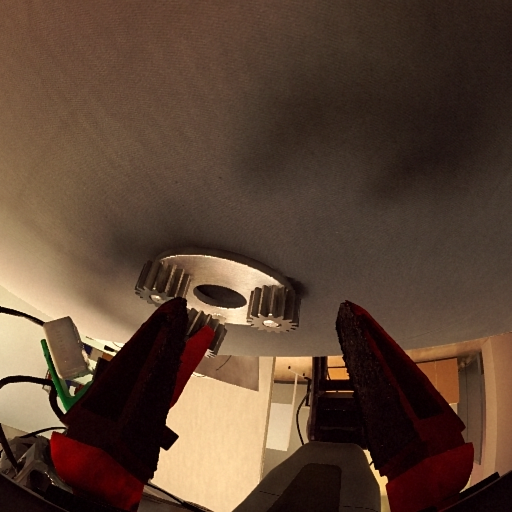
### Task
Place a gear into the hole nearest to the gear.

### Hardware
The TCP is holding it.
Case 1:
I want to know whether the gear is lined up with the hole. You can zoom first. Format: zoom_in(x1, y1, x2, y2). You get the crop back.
zoom_in(160, 220, 300, 360)
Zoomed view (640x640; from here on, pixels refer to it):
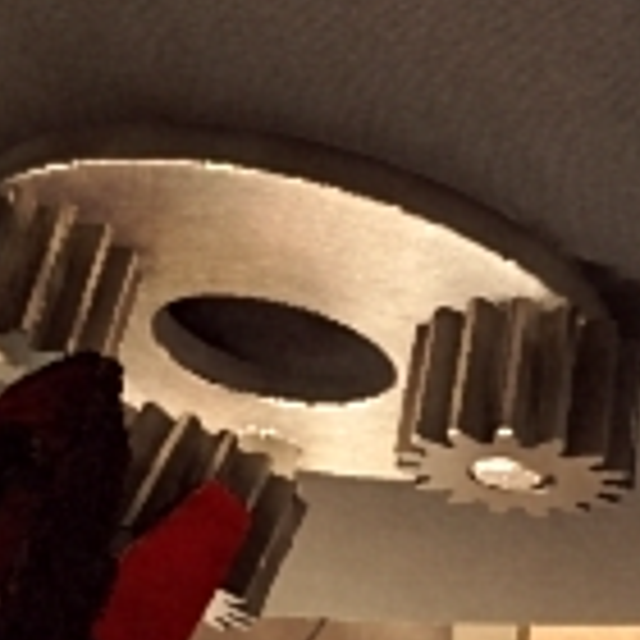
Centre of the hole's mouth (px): (272, 356)
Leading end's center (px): (207, 464)
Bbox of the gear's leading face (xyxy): [111, 400, 309, 523]
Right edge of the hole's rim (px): (394, 386)
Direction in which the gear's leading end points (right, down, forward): [0.34, -0.71, 0.62]
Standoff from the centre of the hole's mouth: 26 mm
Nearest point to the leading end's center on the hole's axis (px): (244, 475)
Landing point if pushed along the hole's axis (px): (237, 345)

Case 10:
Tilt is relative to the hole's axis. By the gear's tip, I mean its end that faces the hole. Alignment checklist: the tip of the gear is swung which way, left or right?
right

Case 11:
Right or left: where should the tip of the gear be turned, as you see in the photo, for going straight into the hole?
left

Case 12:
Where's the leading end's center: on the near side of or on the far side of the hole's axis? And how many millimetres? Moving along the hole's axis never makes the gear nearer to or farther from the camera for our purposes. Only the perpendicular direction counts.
Unclear from this view: somewhere between 2 mm to the near side and 8 mm to the far side. A closer look or another angle would help.

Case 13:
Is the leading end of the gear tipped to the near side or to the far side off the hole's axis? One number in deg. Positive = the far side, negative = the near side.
4

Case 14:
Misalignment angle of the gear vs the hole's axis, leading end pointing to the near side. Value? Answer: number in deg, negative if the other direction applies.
-4
